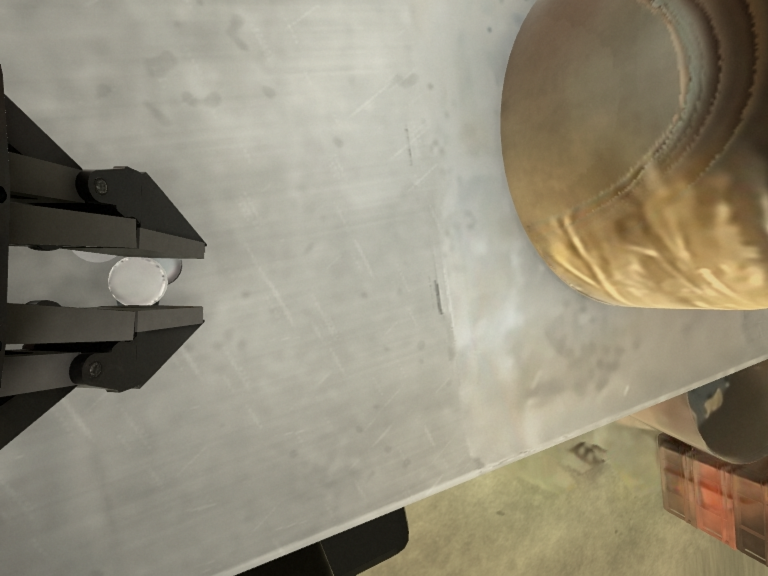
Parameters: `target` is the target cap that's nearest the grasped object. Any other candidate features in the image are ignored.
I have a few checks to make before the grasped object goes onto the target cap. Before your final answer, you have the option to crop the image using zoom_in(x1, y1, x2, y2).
zoom_in(90, 220, 230, 360)
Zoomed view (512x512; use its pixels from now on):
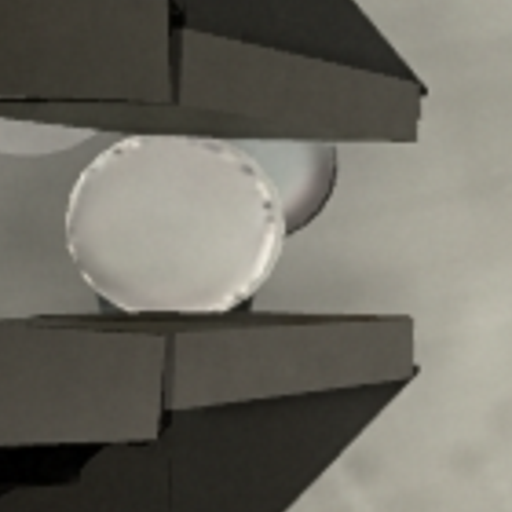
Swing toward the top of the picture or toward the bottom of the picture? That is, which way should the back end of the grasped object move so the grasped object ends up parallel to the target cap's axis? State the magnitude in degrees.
Can't tell exactly from this view: probably between 28.0 degrees up and 8.0 degrees down. I'd look again from closer, or from another side.
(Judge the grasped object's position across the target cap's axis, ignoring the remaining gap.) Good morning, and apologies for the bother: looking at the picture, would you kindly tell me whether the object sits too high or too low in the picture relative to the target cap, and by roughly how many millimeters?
Too low, by 6 mm
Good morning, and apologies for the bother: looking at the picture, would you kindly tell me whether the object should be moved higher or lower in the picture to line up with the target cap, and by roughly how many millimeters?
Higher, by 6 mm
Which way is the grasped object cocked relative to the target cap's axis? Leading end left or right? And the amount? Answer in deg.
Hard to tell from this view: probably between 10.0 degrees left and 22.0 degrees right. A closer look or another angle would help.
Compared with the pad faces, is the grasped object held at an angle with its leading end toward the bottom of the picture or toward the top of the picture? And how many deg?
Unclear from this view: somewhere between 28.0 degrees up and 3.0 degrees down. A closer look or another angle would help.
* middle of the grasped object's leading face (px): (180,225)
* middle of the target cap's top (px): (245,162)
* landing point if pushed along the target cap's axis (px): (210,215)
